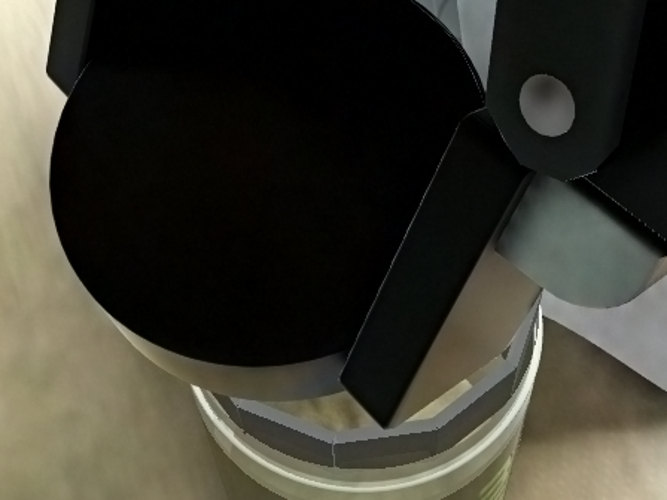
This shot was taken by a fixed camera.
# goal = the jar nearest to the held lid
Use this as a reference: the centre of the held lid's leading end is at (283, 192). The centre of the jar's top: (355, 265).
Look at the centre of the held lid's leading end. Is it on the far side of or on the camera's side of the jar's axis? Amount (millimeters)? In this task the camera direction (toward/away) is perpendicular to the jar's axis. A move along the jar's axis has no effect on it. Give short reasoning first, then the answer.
Bottom at (283, 192), jar at (355, 265)
Gap along the axis ≈ 6.3 mm
Pushed straight on, it lands at (287, 220)
Its miss has a component of 51.1 px away from the camera
Scale that way ≈ 7.0 px/mm
Offset = 51.1 / 7.0 = 7.3 mm
Answer: 7.3 mm to the far side

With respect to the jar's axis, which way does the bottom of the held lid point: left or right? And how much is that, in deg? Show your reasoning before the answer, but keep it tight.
Bottom at (283, 192)
10 mm back along its center line: (269, 155)
If it were straight, that would be at (276, 143)
The difference has a component of 8.8 px left
At about 8.87 px/mm, that's 8.8 / 8.87 = 1.0 mm
Its tail end leans asin(1.0 / 10) = 6° that way, so its bottom points right
Answer: 6° right

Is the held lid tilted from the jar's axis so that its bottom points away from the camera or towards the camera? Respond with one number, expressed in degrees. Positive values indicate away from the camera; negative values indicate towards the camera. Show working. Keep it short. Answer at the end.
If it were straight, the held lid would be seen about 34° from end-on
It's seen about 26° from end-on
Its tail end leans 34 - 26 = 8° towards the camera, so its bottom points away from the camera
Answer: 8

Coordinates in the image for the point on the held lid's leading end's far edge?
(266, 20)

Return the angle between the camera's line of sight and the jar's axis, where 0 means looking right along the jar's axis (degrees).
30

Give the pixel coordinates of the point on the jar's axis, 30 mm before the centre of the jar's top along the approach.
(347, 112)

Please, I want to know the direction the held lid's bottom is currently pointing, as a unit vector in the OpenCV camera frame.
[0.15, 0.47, 0.87]

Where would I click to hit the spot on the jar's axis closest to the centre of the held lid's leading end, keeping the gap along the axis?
(354, 238)

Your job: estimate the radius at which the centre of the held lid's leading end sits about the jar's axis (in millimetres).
10.7
